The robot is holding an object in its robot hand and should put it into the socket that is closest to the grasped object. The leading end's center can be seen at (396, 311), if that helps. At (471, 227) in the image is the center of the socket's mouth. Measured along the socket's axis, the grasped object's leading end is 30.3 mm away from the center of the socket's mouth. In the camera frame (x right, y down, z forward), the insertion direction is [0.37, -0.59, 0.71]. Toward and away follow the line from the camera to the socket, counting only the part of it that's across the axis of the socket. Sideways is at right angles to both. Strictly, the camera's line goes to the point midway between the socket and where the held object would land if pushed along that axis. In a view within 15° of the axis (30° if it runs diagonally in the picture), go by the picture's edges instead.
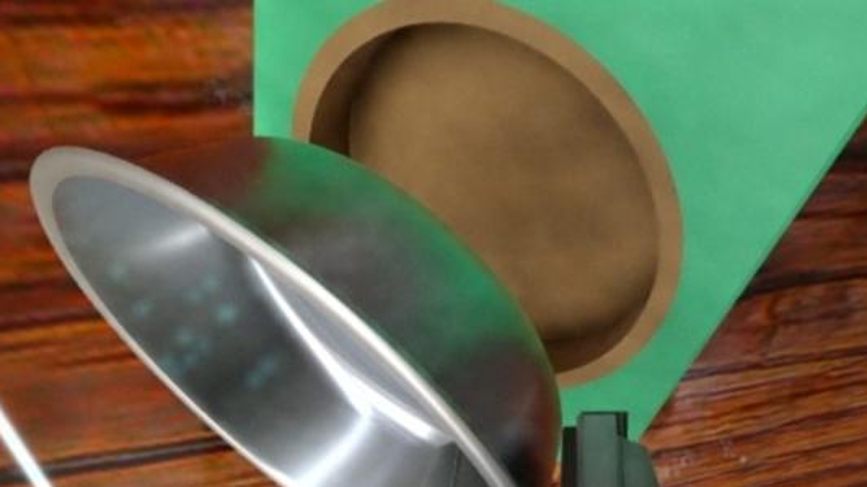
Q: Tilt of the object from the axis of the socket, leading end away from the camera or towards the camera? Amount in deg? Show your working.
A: If it were straight, the object would be seen about 49° from end-on
It's seen about 64° from end-on
Its back end leans 64 - 49 = 15° away from the camera, so its leading end points towards the camera
So: 15° towards

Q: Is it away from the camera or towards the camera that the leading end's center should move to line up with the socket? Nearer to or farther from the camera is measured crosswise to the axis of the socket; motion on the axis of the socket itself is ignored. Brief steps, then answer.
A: Leading end at (396, 311), socket at (471, 227)
Gap along the axis ≈ 30.3 mm
Pushed straight in, it lands at (486, 215)
Its miss has a component of 19.1 px towards the camera
Scale that way ≈ 4.45 px/mm
Offset = 19.1 / 4.45 = 4.3 mm
So: away
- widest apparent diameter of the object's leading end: 404 px
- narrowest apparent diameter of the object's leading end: 178 px
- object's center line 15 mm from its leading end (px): (324, 386)
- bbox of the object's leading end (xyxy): [243, 136, 563, 441]
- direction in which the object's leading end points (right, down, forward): [0.52, -0.68, 0.51]
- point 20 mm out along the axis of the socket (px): (416, 286)
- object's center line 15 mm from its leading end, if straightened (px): (334, 376)
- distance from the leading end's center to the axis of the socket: 4.3 mm
